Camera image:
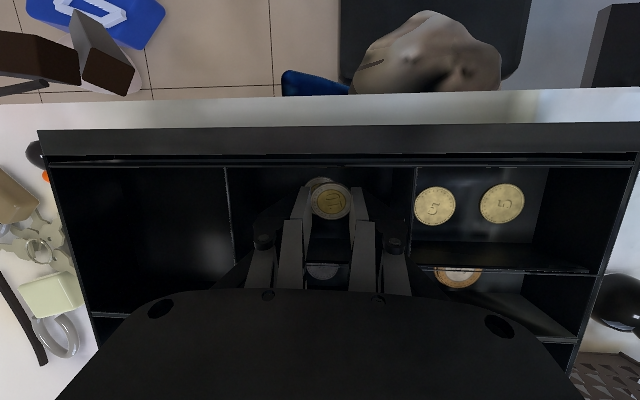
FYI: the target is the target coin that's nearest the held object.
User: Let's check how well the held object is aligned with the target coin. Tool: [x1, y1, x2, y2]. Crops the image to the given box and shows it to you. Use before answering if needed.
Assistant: [280, 140, 400, 260]
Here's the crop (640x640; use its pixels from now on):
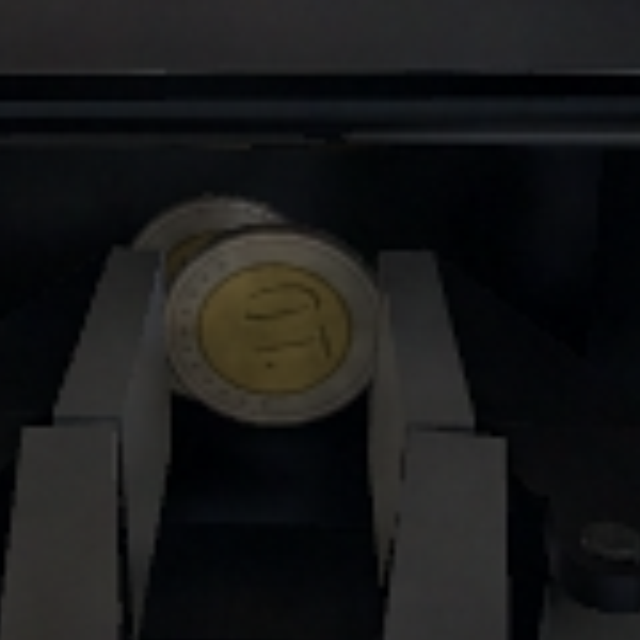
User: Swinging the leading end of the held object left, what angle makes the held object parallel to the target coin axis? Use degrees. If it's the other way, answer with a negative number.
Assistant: 0
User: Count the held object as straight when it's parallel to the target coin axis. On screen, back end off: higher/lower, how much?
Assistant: Lower, 18°
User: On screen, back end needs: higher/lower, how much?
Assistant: Higher, 18°
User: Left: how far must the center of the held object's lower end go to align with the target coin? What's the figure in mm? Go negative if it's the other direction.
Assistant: 7.1
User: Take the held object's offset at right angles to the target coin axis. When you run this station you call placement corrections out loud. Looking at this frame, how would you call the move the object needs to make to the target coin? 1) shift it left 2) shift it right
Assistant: 1
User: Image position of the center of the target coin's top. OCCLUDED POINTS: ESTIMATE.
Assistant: (219, 302)
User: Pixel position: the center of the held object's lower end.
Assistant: (274, 323)
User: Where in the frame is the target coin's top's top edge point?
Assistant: (220, 195)
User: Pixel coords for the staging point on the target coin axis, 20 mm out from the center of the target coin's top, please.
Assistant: (207, 341)
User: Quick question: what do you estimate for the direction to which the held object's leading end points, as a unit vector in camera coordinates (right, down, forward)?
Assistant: [0.06, -0.52, 0.85]
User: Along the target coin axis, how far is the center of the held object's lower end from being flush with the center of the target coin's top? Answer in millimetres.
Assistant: Can't tell exactly from nearly end-on: probably 1 to 16 mm. A side view would settle it.
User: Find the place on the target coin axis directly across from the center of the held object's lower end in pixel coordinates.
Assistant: (214, 319)
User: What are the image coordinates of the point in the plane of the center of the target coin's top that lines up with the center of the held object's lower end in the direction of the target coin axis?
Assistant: (276, 306)
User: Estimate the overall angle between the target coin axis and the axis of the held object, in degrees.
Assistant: 18°
